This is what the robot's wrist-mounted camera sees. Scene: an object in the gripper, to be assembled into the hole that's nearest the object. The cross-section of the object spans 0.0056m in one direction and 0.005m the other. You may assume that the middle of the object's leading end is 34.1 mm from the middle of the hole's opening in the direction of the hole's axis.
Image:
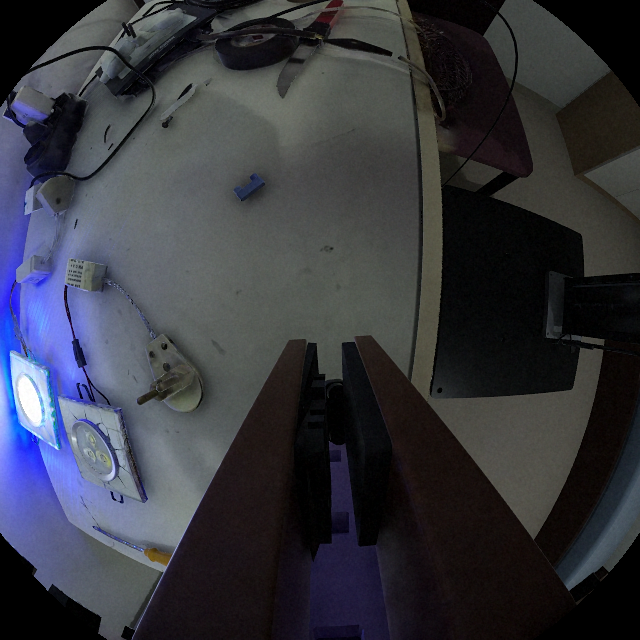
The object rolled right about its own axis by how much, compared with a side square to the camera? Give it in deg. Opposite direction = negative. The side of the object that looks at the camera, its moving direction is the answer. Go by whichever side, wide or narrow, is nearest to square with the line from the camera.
12.7

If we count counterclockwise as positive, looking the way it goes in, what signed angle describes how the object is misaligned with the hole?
10.6°

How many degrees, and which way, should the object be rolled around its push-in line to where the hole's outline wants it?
10.6° clockwise.

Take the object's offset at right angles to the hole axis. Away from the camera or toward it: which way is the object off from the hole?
toward

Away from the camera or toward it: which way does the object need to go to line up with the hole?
away

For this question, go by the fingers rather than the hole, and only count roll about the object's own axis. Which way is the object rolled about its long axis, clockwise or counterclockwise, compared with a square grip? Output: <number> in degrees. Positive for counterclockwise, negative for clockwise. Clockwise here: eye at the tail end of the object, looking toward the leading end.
10.7

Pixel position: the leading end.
(337, 441)

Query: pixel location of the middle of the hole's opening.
(332, 522)

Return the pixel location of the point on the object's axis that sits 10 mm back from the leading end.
(336, 408)

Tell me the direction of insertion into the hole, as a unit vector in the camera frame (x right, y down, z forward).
[0.05, 1.00, 0.05]

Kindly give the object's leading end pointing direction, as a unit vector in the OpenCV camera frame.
[0.05, 1.00, 0.06]

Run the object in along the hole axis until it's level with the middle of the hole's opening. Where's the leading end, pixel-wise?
(340, 526)

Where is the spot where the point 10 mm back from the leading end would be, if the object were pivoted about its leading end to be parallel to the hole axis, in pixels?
(336, 407)
